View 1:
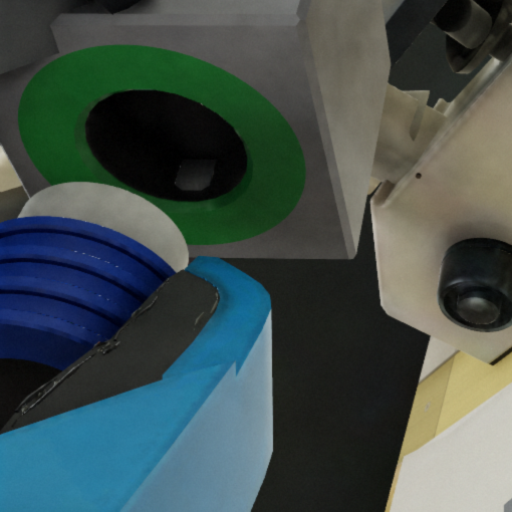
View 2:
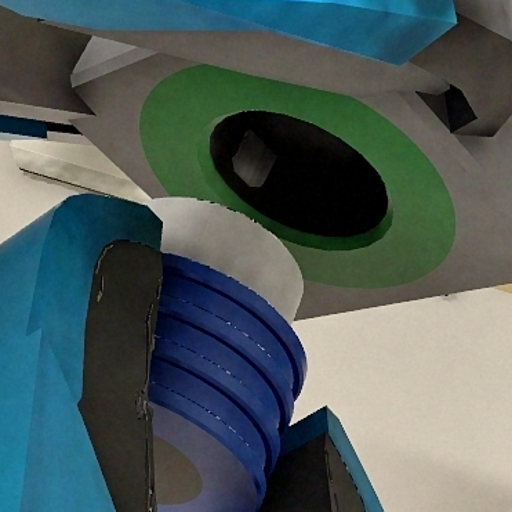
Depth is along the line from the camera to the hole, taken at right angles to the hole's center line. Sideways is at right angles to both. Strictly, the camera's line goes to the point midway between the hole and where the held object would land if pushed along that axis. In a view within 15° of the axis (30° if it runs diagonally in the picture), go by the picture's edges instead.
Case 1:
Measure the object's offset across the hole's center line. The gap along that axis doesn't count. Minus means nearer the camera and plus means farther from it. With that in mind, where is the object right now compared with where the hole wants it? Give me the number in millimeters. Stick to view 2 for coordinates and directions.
-1.4 mm
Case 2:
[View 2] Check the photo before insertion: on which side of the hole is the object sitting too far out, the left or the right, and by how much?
The left, 6.8 mm
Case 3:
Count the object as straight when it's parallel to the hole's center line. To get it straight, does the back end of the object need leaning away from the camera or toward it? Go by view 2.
Away from the camera
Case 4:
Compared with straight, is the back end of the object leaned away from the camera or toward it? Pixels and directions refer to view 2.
Toward the camera
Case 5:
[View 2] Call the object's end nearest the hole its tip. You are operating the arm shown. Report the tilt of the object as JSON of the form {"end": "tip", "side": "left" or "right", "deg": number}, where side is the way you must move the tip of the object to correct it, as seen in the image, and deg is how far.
{"end": "tip", "side": "right", "deg": 2.9}
